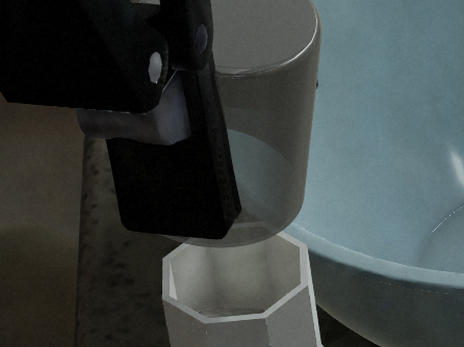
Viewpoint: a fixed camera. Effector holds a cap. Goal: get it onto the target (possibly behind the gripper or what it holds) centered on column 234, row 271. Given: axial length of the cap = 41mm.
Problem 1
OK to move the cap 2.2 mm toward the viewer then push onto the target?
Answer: No. Swing the cap's top 12° to the left, pivoting on its lower end. Then make that move, and push it straight on.

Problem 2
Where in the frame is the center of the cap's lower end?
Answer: (210,184)

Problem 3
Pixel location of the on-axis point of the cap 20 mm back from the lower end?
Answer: (220,102)

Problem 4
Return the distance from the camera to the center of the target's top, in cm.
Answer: 67.8 cm

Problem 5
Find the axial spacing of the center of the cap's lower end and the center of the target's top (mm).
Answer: 20.8

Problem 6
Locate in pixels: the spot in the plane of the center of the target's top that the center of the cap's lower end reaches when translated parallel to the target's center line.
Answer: (223,265)

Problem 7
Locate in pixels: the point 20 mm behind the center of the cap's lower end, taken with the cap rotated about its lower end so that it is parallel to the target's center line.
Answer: (196,102)
